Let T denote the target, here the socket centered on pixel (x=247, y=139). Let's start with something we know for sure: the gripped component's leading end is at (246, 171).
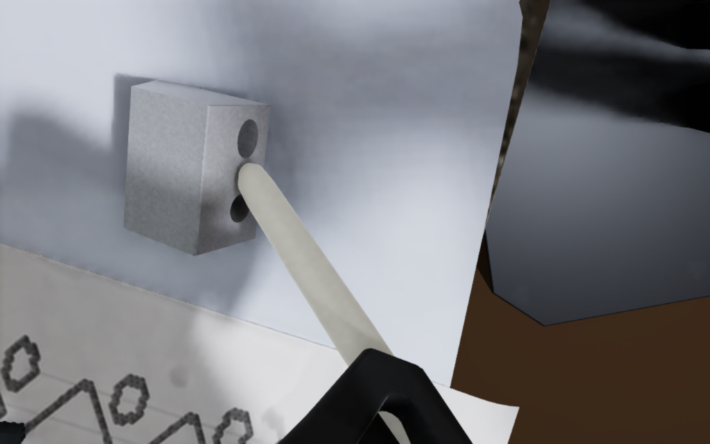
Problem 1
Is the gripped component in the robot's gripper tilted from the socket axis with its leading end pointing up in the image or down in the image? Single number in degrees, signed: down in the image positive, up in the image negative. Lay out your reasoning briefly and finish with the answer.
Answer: Leading end at (246, 171)
50 mm back along its center line: (311, 270)
If it were straight, that would be at (379, 211)
The difference has a component of 71.5 px down in the image
At about 3.54 px/mm, that's 71.5 / 3.54 = 20.2 mm
Its back end leans asin(20.2 / 50) = 24° that way, so its leading end points up in the image
Final answer: -24
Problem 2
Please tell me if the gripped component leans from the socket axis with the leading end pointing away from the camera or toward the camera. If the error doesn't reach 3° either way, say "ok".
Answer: away
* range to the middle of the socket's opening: 20.7 cm
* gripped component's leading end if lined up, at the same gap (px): (252, 140)
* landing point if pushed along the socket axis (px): (241, 170)
